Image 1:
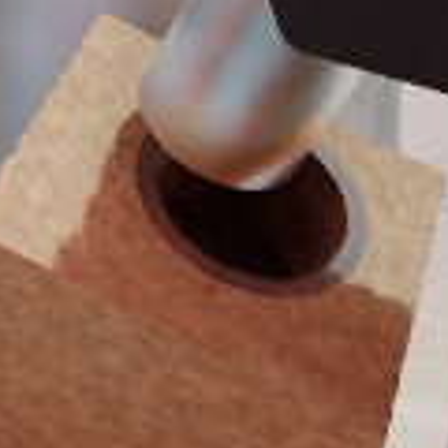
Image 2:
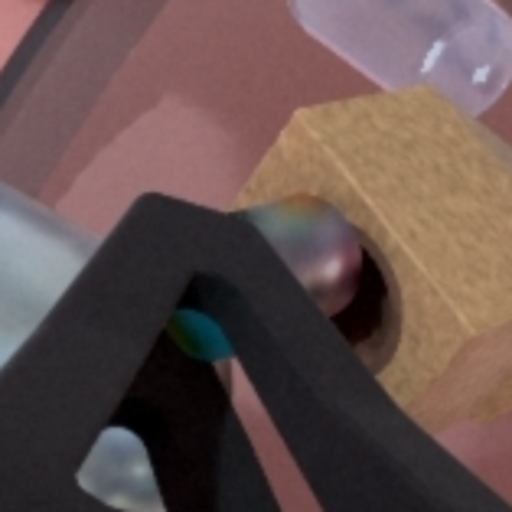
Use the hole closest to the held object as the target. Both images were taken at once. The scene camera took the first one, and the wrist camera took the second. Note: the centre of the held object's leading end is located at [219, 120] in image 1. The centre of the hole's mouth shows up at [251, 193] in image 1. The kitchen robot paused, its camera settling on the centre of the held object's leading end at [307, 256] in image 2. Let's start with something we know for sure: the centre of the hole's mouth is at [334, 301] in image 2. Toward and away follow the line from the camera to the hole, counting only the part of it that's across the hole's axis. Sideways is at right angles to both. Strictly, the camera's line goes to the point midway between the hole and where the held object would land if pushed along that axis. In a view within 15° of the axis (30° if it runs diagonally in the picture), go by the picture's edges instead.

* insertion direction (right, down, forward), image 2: [0.76, -0.03, 0.65]
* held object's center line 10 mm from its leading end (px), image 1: [267, 46]
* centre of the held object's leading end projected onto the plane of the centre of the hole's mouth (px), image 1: [208, 141]
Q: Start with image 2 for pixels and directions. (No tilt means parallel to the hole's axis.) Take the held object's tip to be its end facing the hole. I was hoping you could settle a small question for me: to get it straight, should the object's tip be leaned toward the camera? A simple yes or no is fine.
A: Yes
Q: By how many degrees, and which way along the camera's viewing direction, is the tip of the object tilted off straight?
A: 7° away from the camera
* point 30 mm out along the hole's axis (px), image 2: [162, 357]
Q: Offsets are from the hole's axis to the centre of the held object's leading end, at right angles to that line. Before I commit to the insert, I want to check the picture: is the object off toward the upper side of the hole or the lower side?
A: It's off toward the upper side in the picture.
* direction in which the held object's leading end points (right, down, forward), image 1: [-0.33, 0.70, 0.63]
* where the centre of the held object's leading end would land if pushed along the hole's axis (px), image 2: [323, 251]
